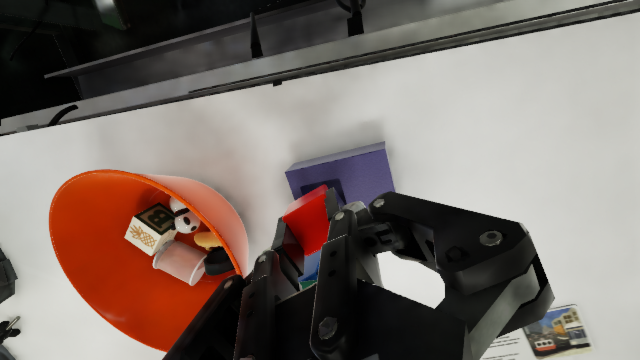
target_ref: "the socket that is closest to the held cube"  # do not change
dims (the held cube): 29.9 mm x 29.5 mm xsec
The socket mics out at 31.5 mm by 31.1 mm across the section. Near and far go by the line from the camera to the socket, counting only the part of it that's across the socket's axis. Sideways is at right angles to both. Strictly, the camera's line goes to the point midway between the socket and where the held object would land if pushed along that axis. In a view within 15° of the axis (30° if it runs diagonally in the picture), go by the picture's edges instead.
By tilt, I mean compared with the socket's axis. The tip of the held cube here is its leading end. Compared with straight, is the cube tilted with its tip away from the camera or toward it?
It's tilted with its tip away from the camera.
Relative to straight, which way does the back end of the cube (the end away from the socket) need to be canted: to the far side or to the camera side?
Far side
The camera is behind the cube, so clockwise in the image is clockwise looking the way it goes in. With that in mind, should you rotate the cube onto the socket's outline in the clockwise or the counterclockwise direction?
Rotate it in the clockwise direction.
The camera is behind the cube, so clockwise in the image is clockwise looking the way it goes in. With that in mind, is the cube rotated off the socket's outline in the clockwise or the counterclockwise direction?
It's rotated off in the counterclockwise direction.
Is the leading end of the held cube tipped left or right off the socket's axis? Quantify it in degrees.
left, 5°
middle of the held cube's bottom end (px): (317, 211)
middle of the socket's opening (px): (324, 201)
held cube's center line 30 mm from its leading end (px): (314, 227)
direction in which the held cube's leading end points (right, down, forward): [0.04, -0.19, 0.98]
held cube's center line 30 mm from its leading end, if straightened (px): (305, 234)
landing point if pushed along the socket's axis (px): (322, 201)
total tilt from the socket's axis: 14°
